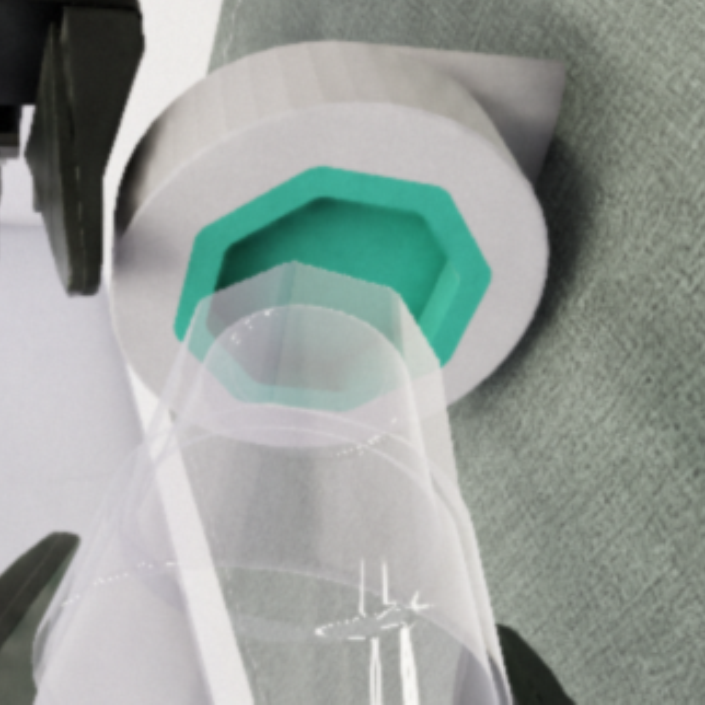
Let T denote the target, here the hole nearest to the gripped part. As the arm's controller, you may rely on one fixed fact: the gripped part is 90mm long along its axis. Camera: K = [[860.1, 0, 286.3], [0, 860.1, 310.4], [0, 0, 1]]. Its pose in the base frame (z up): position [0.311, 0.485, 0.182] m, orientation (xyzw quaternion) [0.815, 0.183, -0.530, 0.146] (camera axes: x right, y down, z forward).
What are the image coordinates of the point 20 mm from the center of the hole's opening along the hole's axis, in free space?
(345, 352)
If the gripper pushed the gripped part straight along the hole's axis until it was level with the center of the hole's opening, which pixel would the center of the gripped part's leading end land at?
(294, 300)
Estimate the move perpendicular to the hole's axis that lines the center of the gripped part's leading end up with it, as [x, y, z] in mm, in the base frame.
[2.4, -0.5, -10.9]
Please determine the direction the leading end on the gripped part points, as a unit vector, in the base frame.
[-0.88, 0.22, -0.43]
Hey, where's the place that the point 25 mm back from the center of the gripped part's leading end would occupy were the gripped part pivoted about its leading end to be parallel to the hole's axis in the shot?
(322, 442)
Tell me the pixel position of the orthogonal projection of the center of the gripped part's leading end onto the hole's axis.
(349, 371)
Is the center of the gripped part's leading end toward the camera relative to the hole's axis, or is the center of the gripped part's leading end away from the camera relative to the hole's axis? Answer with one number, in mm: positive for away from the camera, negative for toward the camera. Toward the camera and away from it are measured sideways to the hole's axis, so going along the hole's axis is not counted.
-4.4
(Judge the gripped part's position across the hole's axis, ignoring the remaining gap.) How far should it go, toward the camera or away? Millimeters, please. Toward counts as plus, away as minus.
-4.4 mm
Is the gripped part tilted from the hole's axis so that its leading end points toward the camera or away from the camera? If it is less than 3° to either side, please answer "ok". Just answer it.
away
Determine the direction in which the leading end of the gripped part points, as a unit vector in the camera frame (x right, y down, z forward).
[0.10, -0.61, 0.79]
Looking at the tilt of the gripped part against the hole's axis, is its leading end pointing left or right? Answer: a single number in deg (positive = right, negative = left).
12
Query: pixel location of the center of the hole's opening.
(333, 304)
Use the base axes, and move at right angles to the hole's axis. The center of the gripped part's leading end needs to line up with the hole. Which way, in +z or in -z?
-z
